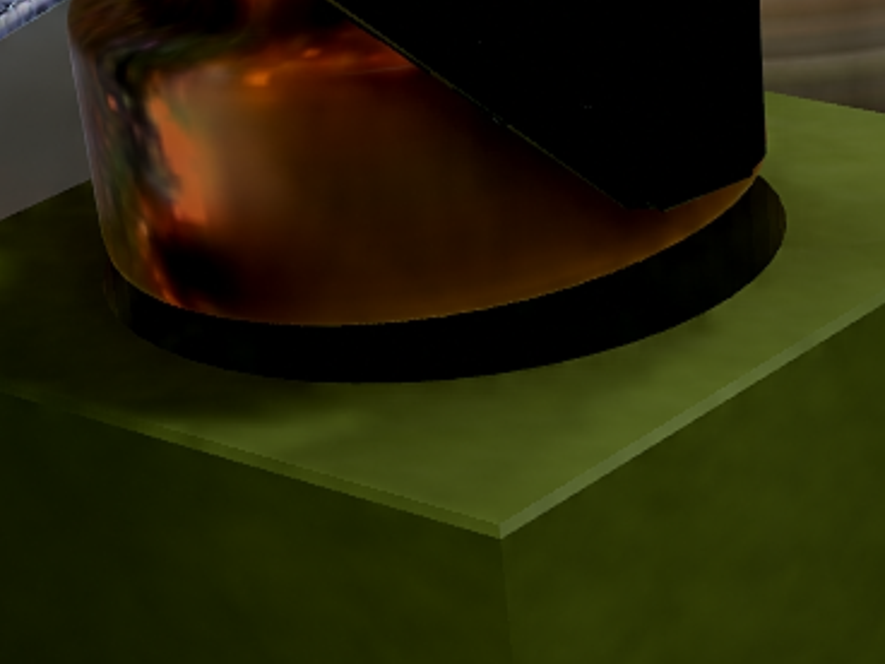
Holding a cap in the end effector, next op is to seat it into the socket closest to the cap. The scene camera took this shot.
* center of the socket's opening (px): [444, 241]
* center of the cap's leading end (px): [436, 187]
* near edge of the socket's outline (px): [458, 378]
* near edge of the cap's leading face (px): [449, 319]
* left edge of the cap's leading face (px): [105, 239]
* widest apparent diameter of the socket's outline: 686 px
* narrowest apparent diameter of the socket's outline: 253 px
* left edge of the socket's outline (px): [102, 275]
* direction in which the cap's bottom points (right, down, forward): [0.14, 0.92, 0.37]
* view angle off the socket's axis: 68°
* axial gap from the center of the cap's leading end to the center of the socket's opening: 0.0045 m
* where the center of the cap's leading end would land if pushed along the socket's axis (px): [441, 236]
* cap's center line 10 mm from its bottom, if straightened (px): [425, 77]

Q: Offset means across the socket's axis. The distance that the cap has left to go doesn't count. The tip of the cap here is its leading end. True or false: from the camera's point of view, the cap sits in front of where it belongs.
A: False

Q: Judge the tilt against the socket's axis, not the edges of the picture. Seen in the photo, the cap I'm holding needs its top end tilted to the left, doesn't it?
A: No

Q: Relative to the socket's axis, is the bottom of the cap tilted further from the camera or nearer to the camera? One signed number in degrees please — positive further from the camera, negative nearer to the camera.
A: 1
